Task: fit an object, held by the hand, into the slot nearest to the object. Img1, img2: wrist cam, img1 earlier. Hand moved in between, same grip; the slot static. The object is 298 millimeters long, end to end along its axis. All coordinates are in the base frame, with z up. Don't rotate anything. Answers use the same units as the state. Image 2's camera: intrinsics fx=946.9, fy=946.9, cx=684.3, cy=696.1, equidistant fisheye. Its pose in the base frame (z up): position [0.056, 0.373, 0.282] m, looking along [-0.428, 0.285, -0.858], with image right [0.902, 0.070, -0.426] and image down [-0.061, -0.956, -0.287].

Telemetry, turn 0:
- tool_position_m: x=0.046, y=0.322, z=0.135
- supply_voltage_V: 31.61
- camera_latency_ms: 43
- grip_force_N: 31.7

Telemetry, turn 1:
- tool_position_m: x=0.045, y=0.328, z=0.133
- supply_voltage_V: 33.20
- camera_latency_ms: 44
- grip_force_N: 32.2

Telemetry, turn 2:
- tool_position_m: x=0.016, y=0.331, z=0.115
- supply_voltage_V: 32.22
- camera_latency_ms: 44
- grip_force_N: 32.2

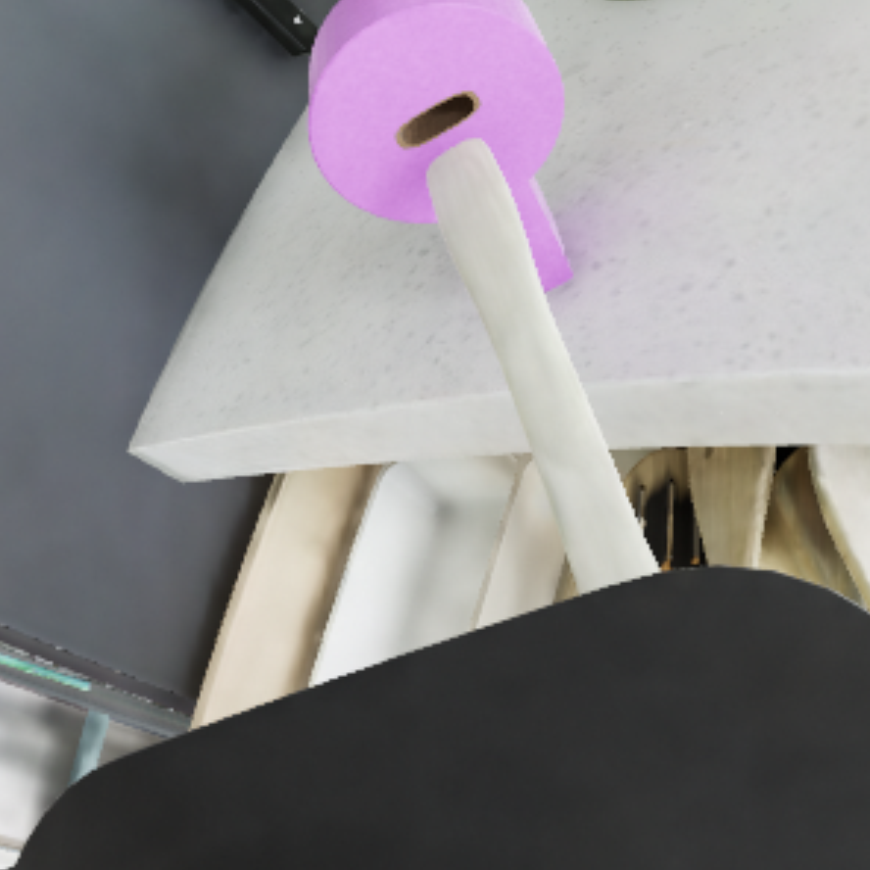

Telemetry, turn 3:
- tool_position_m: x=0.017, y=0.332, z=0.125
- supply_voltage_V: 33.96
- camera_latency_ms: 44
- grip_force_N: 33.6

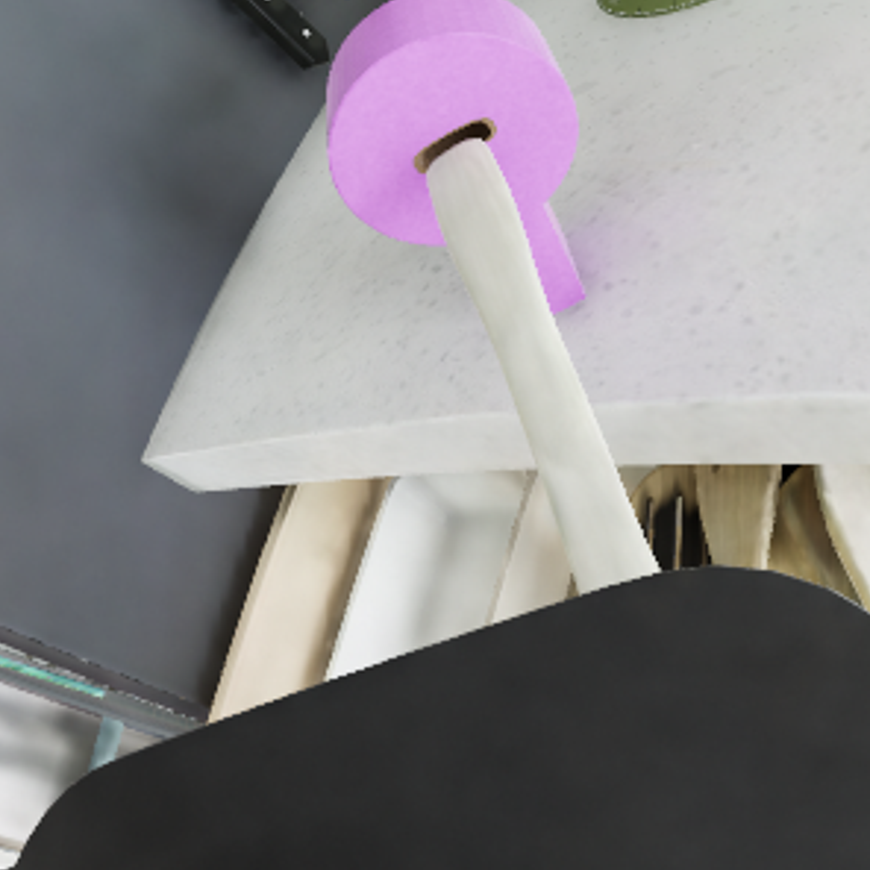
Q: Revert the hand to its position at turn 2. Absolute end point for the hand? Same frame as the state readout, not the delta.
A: x=0.016, y=0.331, z=0.115

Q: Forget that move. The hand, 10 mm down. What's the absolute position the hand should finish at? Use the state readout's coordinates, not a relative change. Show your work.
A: Now at x=0.017, y=0.332, z=0.125
Move by x=0.000, y=0.000, z=-0.010
x: 0.017 + 0.000 = 0.017
y: 0.332 + 0.000 = 0.332
z: 0.125 - 0.010 = 0.115
Answer: x=0.017, y=0.332, z=0.115
